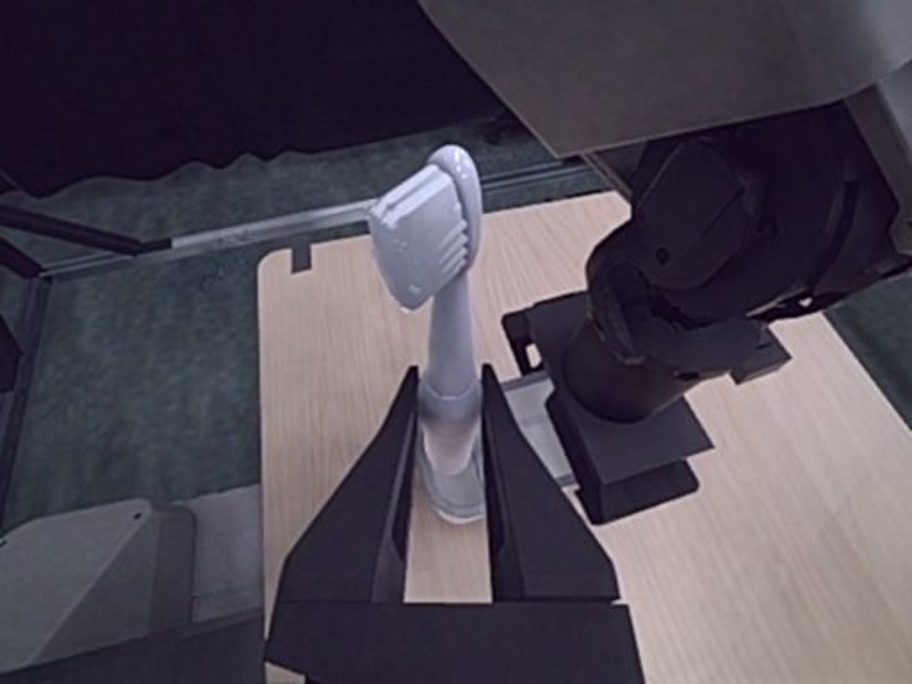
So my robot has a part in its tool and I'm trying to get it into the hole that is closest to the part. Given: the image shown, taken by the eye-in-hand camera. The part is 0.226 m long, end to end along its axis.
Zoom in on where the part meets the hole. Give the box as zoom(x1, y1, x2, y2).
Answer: zoom(350, 380, 540, 570)
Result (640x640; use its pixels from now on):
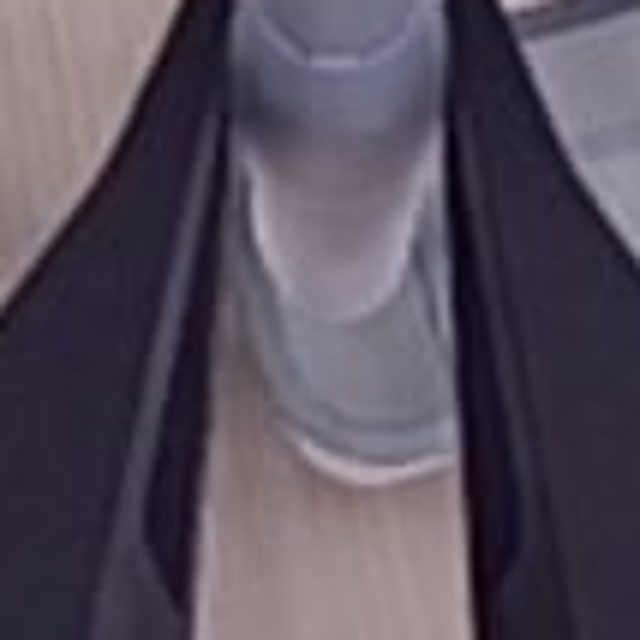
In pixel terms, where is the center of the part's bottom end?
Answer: (337, 254)
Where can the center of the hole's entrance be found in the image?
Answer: (339, 258)
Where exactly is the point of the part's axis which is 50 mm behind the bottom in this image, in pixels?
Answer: (337, 199)
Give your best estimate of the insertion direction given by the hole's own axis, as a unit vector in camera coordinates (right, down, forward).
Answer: [0.00, 0.46, 0.89]
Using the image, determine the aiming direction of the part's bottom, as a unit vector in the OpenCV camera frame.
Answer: [-0.01, 0.42, 0.91]
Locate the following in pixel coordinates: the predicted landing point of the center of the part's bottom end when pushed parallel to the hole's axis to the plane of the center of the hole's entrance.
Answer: (337, 267)
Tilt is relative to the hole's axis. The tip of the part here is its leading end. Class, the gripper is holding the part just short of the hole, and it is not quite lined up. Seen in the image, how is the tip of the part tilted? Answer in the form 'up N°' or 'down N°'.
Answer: up 3°
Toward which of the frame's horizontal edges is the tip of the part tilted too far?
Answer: Toward the top edge
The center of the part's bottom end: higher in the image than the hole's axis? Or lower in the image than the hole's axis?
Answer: Lower
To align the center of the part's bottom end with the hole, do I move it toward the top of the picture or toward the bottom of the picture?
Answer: Up
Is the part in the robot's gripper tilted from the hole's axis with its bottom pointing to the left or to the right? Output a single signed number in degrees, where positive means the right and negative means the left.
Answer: -1
